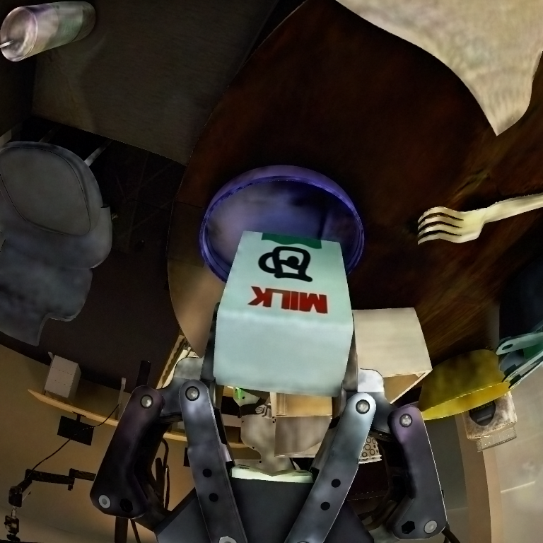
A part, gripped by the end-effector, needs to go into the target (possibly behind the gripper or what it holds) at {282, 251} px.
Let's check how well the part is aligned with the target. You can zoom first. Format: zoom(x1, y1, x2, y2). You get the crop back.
zoom(130, 140, 450, 460)
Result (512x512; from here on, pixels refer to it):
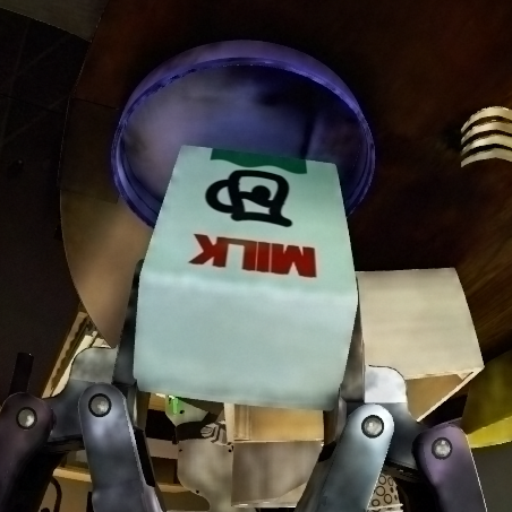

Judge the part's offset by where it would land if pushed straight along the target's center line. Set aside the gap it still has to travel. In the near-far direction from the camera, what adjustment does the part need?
Move it nearer the camera.

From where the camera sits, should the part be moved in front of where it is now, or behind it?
in front

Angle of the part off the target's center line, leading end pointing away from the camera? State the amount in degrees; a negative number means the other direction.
8

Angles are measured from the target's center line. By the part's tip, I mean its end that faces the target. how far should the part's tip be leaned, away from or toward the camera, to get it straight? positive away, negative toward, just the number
-8°

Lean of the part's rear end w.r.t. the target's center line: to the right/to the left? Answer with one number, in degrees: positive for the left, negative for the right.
4

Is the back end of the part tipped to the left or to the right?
left

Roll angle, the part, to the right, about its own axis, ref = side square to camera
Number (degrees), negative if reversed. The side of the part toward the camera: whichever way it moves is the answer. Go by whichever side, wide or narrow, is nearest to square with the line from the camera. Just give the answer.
5
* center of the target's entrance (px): (244, 177)
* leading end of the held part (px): (252, 210)
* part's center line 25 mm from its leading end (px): (249, 262)
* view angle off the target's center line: 44°
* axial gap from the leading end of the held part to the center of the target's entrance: 9 mm
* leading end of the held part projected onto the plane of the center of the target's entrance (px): (251, 192)
